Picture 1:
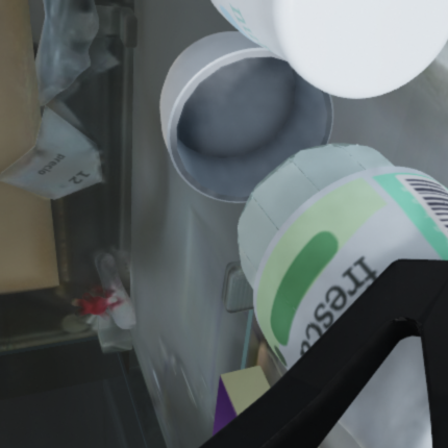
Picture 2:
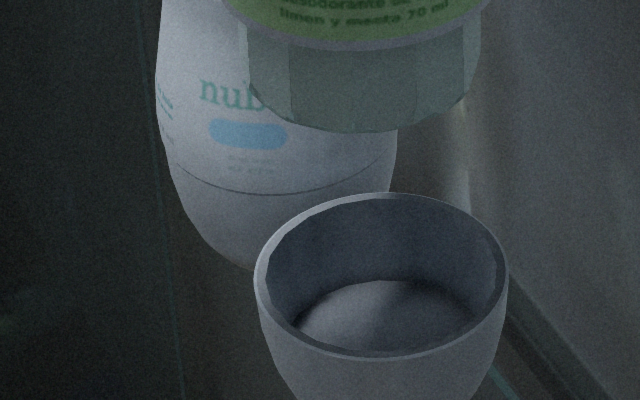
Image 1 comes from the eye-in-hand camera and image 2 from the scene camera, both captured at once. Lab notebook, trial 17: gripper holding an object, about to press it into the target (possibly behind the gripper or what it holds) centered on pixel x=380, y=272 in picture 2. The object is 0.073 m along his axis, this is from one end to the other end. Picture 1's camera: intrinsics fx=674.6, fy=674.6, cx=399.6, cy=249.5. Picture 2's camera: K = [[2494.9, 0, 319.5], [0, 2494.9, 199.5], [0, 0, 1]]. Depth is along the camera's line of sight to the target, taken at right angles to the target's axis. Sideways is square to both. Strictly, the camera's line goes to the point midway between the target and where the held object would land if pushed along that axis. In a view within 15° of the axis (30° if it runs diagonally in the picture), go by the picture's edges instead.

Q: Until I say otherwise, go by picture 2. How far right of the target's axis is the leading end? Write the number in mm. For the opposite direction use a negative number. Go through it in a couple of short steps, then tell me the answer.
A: Leading end at [360, 67], target at [380, 272]
Gap along the axis ≈ 52.5 mm
Pushed straight in, it lands at [370, 268]
Its miss has a component of 10.1 px left
Scale that way ≈ 4.78 px/mm
Offset = 10.1 / 4.78 = 2.1 mm
Answer: -2.1

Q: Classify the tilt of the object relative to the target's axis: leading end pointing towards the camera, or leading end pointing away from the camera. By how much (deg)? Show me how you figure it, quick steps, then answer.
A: If it were straight, the object would be seen about 53° from end-on
It's seen about 57° from end-on
Its rear end leans 57 - 53 = 4° away from the camera, so its leading end points towards the camera
Answer: 4° towards

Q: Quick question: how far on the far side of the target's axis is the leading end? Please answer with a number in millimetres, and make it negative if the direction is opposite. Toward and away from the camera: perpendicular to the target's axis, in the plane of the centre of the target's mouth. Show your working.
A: Picture 2: leading end at [360, 67], target at [380, 272]
Picture 1: leading end at [321, 221], target at [255, 131]
Let g be the gap along the axis, d the offset away from picture 2's camera, and s the offset to the right in picture 2
s ≈ -2.1 mm
In picture 2 it looks 40.2 mm out along the axis: 0.75 g + 0.66 d = 40.2
In picture 1 it looks 27.7 mm out along the axis: 0.57 g - 0.39 d + 0.73 s = 27.7
Solving: g = 52.3 mm, d = 1.5 mm
Answer: 1.5

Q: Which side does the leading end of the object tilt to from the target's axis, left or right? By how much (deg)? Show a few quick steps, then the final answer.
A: Leading end at [360, 67]
10 mm back along its center line: [359, 24]
If it were straight, that would be at [358, 26]
The difference has a component of 0.9 px right
At about 5.17 px/mm, that's 0.9 / 5.17 = 0.2 mm
Its rear end leans asin(0.2 / 10) = 1° that way, so its leading end points left
Answer: 1° left

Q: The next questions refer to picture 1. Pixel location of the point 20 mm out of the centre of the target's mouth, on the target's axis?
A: [279, 163]

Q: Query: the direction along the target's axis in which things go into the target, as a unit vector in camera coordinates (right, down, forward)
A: [-0.48, -0.59, 0.65]

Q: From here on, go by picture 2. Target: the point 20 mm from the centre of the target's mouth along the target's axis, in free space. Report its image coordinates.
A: [377, 198]

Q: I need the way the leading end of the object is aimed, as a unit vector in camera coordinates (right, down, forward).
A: [0.04, 0.81, 0.59]

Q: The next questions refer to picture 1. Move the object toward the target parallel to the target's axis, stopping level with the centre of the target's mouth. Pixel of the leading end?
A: [251, 125]

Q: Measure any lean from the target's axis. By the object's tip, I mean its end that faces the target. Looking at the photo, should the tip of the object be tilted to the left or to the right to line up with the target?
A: To the right.

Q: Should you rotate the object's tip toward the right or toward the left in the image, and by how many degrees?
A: Toward the right, 4°

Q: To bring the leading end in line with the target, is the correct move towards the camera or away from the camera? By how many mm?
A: 2.4 mm away

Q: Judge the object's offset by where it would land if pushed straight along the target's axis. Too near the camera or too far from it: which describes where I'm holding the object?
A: Too near the camera.
